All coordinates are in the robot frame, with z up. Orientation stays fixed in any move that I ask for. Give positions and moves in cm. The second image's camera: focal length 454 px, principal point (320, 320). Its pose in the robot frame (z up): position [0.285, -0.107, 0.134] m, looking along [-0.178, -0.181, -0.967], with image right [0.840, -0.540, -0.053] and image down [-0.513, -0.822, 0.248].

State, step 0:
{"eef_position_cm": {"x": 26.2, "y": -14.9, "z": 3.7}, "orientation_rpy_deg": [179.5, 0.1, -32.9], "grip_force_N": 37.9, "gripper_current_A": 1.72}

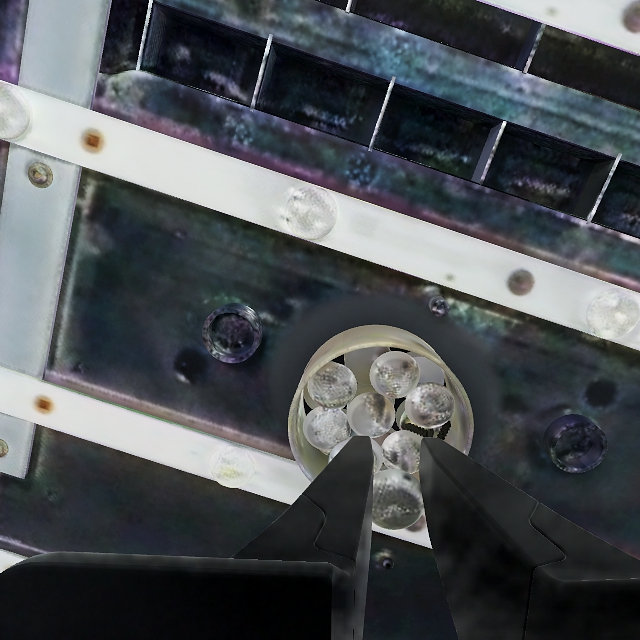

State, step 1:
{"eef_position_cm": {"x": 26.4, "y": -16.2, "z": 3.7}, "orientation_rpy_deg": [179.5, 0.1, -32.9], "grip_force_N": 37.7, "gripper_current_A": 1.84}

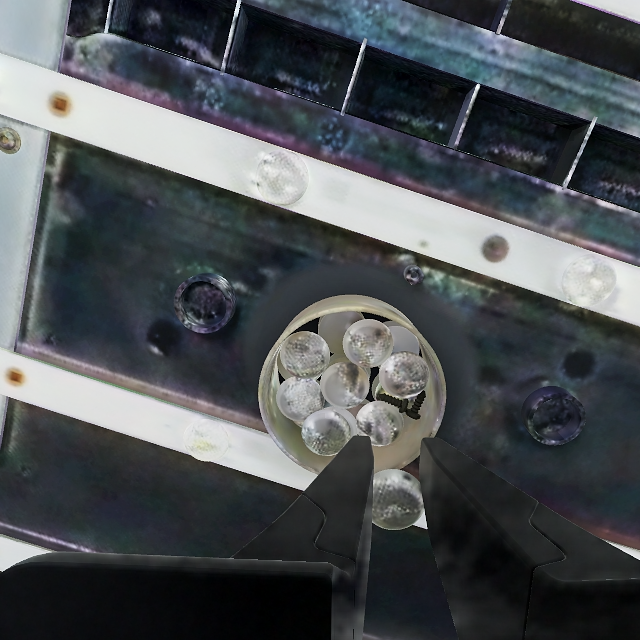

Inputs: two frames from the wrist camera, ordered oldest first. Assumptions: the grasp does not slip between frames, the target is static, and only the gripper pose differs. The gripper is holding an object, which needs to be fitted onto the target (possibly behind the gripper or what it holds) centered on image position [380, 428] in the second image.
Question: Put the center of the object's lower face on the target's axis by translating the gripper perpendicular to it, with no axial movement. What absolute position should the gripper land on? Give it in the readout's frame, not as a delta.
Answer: {"x": 26.4, "y": -16.2, "z": 3.7}
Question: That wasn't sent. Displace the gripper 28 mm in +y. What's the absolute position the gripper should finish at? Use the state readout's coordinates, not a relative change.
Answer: {"x": 26.4, "y": -13.4, "z": 3.7}
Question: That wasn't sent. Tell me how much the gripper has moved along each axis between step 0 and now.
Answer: {"x": 0.2, "y": -1.3, "z": 0.0}
